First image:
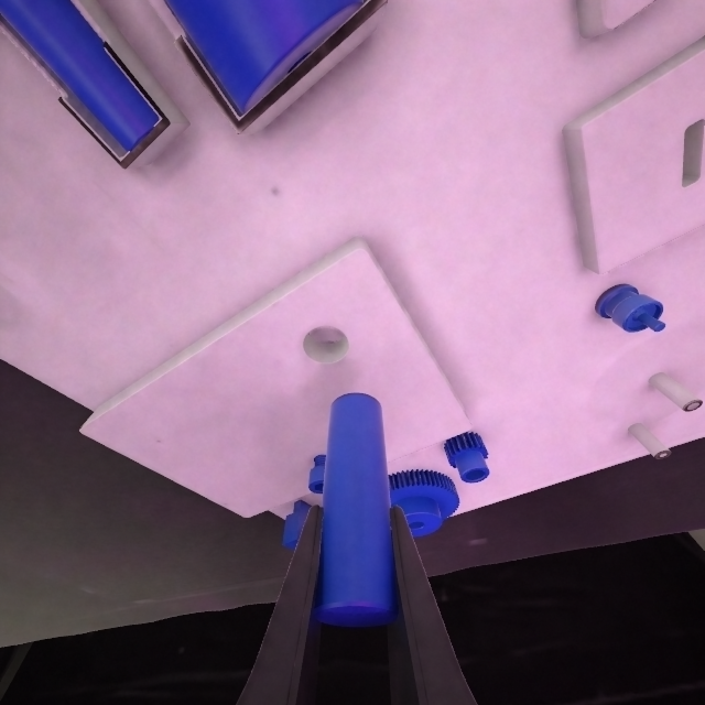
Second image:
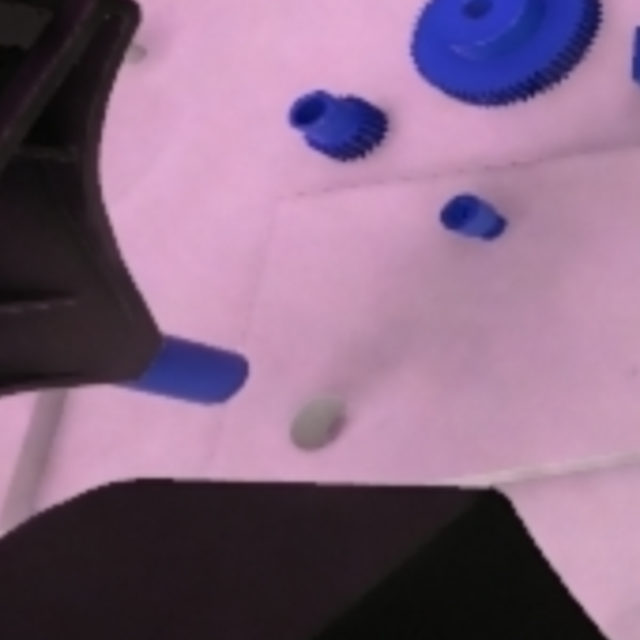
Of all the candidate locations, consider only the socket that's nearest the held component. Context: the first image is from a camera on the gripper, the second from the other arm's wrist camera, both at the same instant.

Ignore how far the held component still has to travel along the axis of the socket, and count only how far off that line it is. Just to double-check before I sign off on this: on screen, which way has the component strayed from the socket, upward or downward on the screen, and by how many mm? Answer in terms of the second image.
Upward, 6.0 mm
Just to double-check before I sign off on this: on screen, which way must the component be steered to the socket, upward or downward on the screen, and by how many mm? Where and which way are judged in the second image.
Downward, 6.0 mm
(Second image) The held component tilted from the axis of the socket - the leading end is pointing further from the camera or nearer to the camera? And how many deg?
3 degrees further
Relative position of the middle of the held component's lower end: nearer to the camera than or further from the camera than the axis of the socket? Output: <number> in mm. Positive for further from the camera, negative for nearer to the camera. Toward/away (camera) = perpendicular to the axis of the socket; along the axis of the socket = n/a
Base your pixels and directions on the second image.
8.6
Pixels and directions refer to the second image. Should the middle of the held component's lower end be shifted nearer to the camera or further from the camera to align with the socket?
Nearer
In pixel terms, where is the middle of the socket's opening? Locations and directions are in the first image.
(326, 346)
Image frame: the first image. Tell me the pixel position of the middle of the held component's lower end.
(356, 409)
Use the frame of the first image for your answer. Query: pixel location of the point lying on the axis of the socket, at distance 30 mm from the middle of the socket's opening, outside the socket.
(323, 404)
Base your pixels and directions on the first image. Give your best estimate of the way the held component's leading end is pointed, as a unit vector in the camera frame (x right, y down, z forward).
[0.01, -0.61, 0.79]
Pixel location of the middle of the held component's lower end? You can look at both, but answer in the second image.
(220, 378)
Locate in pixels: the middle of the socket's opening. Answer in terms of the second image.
(318, 422)
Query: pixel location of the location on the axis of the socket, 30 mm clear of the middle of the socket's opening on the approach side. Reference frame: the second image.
(230, 403)
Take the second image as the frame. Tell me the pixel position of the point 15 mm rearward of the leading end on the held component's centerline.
(174, 367)
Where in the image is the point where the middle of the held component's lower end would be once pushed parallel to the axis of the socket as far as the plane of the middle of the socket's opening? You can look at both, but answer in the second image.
(304, 397)
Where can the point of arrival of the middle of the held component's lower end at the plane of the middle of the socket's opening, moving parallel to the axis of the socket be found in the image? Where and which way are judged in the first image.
(351, 354)
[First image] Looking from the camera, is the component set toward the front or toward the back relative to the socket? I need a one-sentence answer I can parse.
It is set toward the back.
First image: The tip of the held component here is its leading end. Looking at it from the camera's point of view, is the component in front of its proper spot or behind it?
behind
